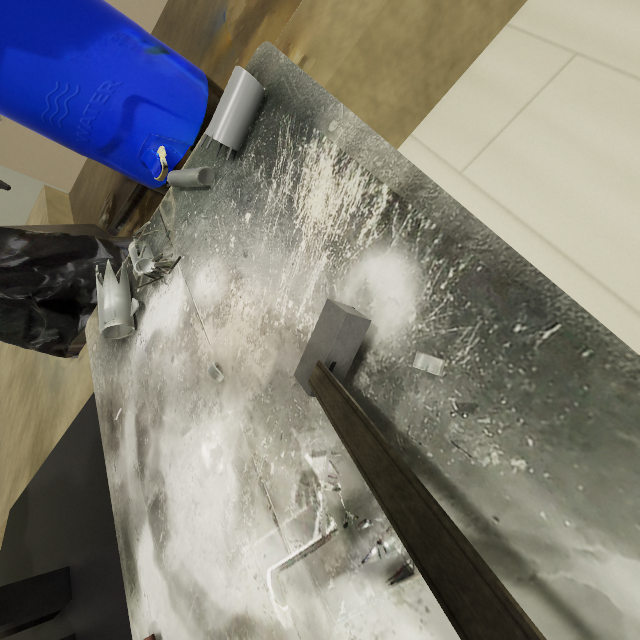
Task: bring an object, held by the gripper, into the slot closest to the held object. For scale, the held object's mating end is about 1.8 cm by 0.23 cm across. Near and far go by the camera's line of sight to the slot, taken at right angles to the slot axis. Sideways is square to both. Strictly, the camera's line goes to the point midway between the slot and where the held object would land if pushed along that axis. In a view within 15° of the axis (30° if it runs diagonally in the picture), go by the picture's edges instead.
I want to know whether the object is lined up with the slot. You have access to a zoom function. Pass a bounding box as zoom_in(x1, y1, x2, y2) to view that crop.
zoom_in(260, 310, 370, 420)
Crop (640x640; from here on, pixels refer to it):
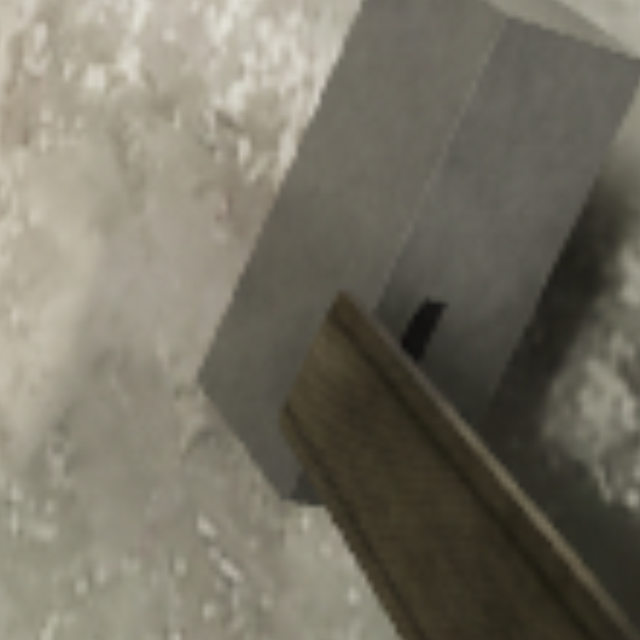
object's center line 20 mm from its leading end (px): (384, 460)

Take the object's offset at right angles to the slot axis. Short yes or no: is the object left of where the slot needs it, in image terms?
Yes

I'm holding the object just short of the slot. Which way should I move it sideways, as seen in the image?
Right.
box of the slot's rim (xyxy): [359, 298, 444, 450]
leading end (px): (314, 358)
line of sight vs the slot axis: 40.4°

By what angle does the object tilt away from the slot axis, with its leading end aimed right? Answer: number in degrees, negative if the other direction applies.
3.2
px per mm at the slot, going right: 8.9

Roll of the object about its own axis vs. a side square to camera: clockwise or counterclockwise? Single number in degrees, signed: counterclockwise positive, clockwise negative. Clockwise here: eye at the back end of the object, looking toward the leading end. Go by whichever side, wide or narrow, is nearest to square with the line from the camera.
35.4

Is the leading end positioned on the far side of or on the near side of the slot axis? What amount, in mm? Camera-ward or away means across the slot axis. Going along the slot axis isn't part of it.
11.7 mm to the near side
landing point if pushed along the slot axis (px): (305, 348)
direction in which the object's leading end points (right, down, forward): [-0.36, -0.39, 0.85]
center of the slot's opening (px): (399, 374)

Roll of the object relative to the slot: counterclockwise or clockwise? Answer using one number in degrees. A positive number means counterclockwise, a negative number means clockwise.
-0.2
